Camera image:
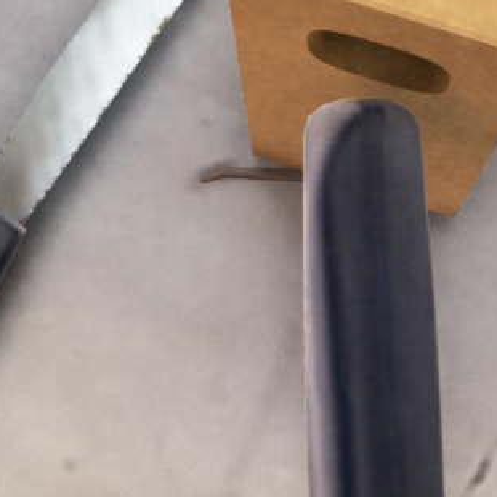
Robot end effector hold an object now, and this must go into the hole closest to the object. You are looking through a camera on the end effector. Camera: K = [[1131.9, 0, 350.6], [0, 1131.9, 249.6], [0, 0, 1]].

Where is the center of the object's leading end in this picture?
[360, 99]
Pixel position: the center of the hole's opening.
[377, 62]
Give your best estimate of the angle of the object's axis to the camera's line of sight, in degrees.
80
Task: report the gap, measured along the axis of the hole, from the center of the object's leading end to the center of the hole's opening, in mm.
5
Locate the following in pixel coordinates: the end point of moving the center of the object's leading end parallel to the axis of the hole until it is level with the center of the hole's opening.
[373, 61]
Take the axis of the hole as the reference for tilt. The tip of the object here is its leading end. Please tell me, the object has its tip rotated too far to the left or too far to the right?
Too far to the left.
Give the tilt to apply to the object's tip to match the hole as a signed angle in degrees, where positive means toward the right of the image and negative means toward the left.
+20°
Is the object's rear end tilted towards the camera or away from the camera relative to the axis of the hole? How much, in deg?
8 degrees away
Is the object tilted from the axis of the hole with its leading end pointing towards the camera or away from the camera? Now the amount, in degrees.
8 degrees towards
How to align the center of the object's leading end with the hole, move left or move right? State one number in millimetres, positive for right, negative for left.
+1
